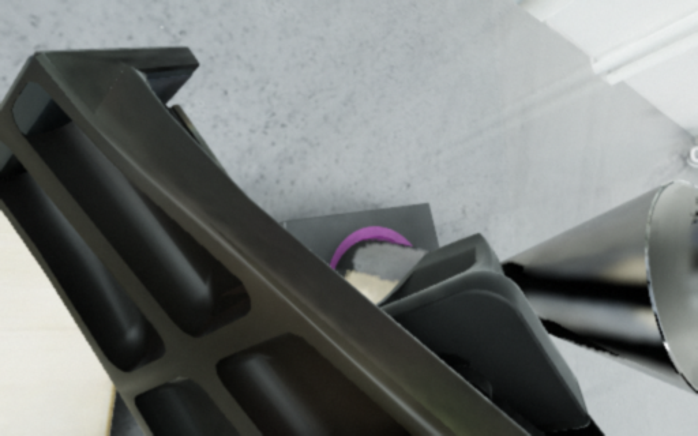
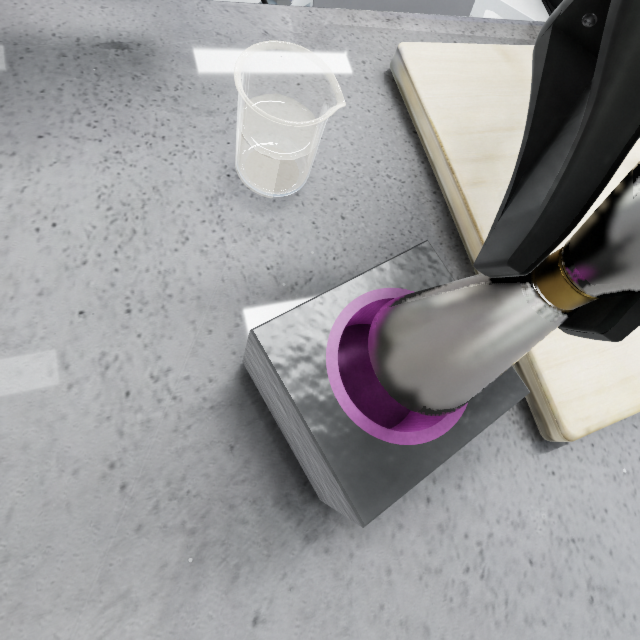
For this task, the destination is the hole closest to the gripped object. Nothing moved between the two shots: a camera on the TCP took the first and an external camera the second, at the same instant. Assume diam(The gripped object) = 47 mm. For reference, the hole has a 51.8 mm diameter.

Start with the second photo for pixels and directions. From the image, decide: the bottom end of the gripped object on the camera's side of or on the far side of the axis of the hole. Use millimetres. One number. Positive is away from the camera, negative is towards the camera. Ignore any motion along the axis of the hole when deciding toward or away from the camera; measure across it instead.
+7.2
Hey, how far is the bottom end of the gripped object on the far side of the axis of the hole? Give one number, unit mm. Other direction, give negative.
+7.2
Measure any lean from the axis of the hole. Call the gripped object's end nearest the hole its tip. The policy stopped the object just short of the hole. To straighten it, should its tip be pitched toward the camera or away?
Its tip should be pitched away from the camera.
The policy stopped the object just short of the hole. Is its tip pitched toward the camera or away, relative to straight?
Its tip is pitched toward the camera.
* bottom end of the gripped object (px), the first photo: [378, 290]
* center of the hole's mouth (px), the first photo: [382, 290]
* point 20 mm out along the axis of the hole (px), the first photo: [412, 287]
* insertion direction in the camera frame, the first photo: [-0.55, 0.21, 0.81]
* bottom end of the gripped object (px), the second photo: [425, 352]
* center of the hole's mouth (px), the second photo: [402, 361]
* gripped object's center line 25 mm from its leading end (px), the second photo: [468, 330]
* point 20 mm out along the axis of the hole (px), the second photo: [428, 350]
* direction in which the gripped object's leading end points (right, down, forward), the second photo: [-0.29, 0.35, 0.89]
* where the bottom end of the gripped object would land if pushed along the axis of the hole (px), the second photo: [417, 355]
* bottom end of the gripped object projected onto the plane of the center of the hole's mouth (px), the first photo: [370, 291]
